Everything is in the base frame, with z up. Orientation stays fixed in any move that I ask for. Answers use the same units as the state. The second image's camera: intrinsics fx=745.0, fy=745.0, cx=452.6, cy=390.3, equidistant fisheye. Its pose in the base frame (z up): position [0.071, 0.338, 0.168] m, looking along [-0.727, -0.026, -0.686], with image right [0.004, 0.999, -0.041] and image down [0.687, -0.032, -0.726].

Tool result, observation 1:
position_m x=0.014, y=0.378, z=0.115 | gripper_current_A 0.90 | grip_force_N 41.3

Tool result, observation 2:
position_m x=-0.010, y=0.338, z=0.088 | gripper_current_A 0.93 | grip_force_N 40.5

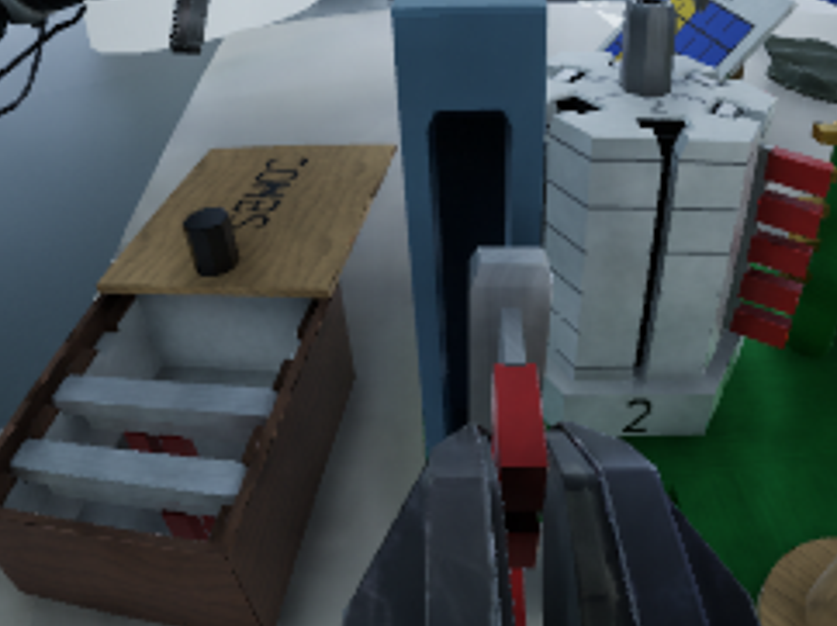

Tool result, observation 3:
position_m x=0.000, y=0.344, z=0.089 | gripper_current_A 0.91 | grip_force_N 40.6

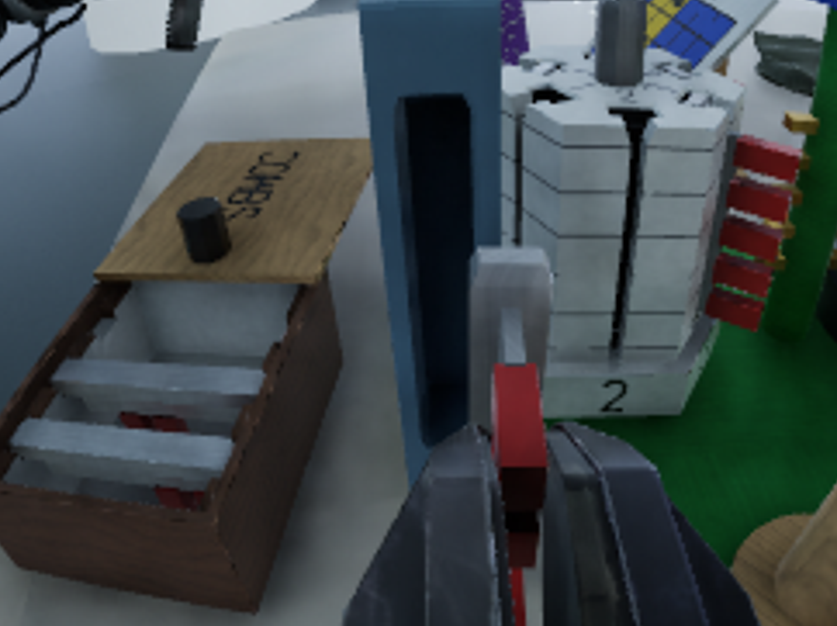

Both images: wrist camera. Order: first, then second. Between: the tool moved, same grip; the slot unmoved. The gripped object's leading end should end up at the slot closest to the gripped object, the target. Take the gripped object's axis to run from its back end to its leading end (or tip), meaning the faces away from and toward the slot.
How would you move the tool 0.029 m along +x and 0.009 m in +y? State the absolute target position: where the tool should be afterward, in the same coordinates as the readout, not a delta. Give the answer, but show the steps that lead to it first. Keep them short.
Now at x=0.000, y=0.344, z=0.089
Move by x=0.029, y=0.009, z=0.000
x: 0.000 + 0.029 = 0.029
y: 0.344 + 0.009 = 0.353
z: 0.089 + 0.000 = 0.089
Final answer: x=0.029, y=0.353, z=0.089
